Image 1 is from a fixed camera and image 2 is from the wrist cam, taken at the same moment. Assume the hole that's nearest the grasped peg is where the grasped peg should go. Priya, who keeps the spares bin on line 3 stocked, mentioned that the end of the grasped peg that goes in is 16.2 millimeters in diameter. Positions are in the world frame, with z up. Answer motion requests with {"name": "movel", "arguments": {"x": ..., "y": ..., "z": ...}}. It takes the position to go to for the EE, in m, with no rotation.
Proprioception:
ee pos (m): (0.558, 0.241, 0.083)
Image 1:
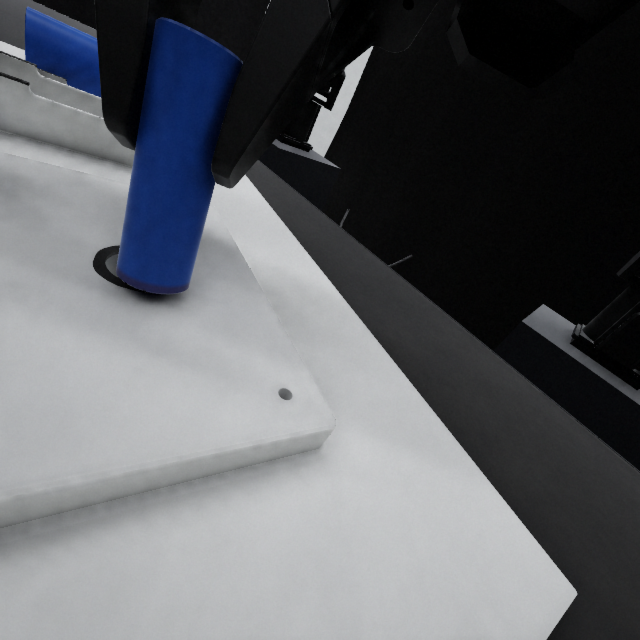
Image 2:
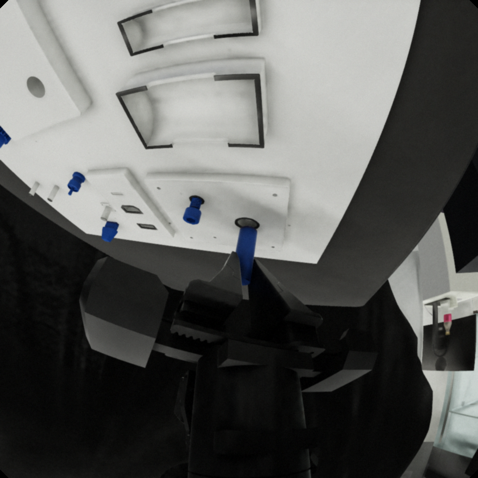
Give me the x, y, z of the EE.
(0.558, 0.241, 0.083)
